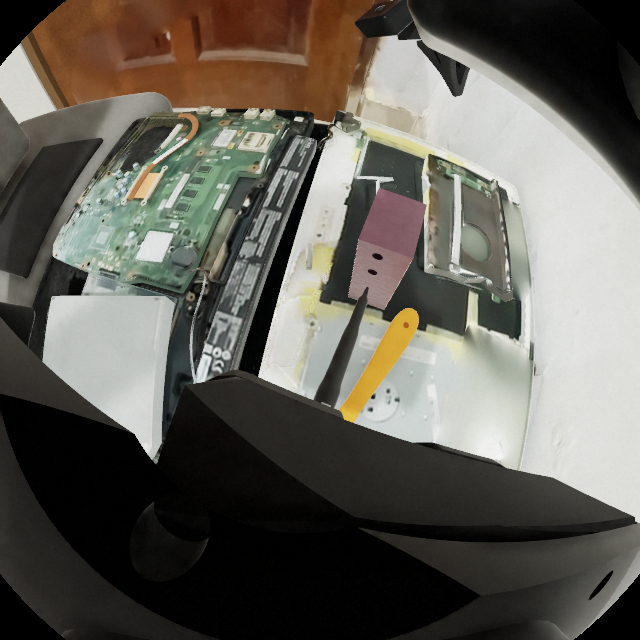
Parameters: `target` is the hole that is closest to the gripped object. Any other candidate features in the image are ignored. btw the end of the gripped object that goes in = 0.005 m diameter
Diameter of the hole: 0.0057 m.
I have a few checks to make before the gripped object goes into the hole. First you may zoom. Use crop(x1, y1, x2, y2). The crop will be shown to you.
crop(310, 190, 460, 340)
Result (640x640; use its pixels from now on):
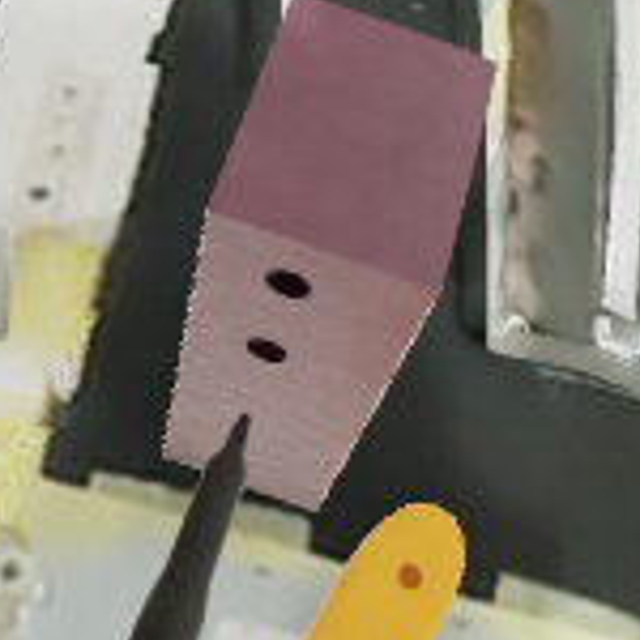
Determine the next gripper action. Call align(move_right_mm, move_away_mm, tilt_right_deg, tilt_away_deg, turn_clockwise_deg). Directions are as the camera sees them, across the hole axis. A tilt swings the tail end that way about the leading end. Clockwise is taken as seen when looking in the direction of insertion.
align(-0.4, 4.0, 0, 4, 0)
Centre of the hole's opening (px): (288, 284)
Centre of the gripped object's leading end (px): (245, 416)
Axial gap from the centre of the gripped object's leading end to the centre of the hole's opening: 20.2 mm
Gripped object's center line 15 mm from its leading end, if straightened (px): (200, 539)
